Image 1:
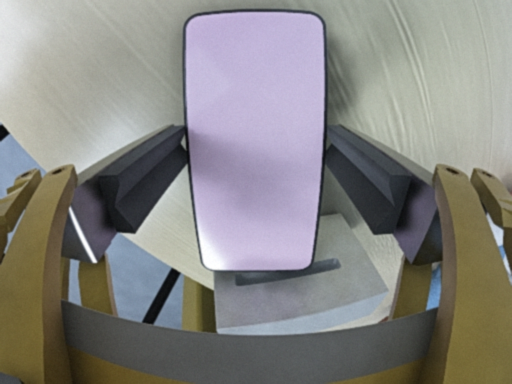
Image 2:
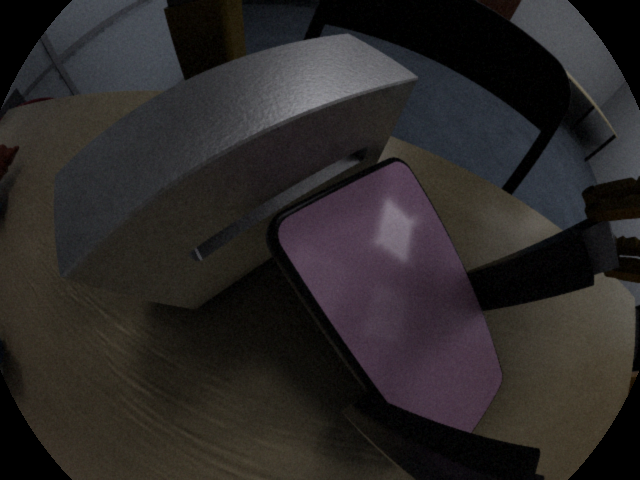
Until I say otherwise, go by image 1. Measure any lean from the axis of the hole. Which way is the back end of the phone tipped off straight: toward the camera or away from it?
The back end is tipped away from the camera.

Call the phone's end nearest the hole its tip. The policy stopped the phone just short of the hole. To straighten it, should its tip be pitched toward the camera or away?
Its tip should be pitched away from the camera.

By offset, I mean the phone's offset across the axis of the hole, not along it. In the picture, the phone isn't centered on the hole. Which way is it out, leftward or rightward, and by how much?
Leftward, 22.2 mm

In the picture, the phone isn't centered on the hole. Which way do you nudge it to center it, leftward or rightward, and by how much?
Rightward, 22.2 mm

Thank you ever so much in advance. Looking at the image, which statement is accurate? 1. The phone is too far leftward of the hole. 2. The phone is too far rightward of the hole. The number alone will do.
1

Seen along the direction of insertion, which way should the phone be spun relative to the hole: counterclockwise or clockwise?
It should be spun counterclockwise.
